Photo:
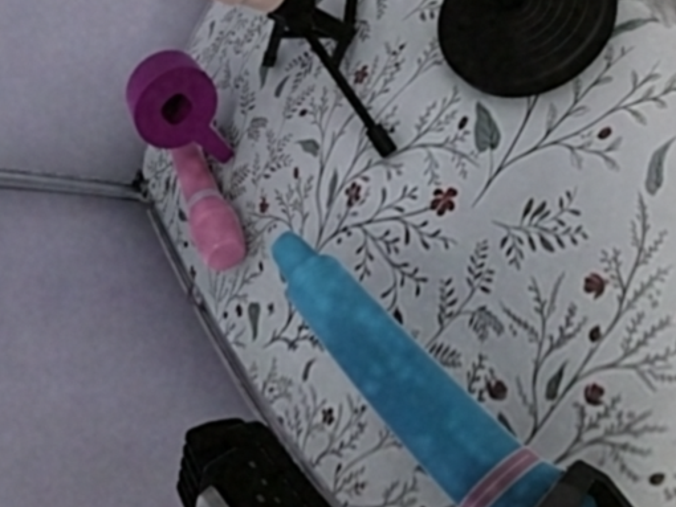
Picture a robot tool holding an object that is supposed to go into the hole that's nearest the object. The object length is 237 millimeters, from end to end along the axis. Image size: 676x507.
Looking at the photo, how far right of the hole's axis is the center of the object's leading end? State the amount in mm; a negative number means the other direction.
8
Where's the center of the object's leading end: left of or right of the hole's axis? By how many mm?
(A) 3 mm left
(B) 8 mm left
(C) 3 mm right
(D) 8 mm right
D
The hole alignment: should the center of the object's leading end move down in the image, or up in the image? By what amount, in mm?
4 mm down
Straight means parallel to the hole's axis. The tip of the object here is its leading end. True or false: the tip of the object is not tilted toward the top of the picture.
True
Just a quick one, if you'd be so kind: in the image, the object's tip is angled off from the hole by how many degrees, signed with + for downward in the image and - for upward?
+7°
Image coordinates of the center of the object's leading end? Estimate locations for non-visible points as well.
(284, 243)
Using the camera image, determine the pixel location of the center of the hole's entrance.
(176, 109)
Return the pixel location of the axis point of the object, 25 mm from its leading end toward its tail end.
(304, 268)
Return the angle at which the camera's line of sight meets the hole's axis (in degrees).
29
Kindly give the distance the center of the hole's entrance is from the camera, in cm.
42.9 cm
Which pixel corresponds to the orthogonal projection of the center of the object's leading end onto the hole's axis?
(274, 256)
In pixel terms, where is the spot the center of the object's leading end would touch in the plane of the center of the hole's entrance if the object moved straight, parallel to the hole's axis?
(183, 100)
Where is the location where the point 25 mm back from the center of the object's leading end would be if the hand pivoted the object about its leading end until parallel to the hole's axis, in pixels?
(306, 272)
